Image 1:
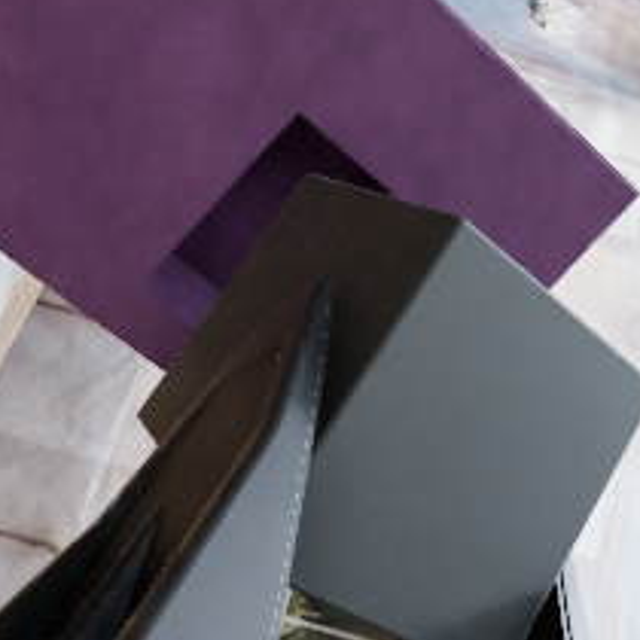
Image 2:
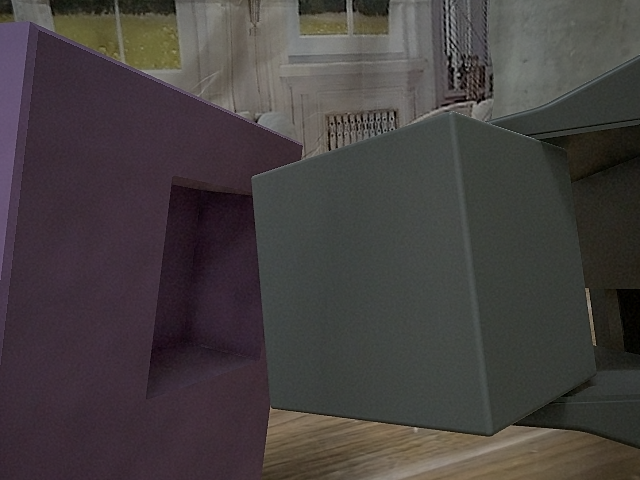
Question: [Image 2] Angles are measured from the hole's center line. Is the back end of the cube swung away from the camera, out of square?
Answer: No
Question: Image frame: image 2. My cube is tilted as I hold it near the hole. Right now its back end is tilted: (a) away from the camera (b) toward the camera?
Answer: b
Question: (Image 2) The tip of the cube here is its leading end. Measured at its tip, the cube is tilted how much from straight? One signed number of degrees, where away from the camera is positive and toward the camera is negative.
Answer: +22°
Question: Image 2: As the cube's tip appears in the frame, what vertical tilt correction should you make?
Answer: Tip tilted up
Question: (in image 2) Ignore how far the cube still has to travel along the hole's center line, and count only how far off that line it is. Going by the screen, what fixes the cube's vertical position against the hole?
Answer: Bring it lower
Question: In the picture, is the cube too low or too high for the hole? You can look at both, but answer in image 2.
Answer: It's too high in the picture.
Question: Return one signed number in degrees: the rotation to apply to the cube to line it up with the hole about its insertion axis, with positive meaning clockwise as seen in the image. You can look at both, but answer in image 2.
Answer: 2
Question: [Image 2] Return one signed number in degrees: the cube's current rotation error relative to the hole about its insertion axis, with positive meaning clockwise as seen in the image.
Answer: -2
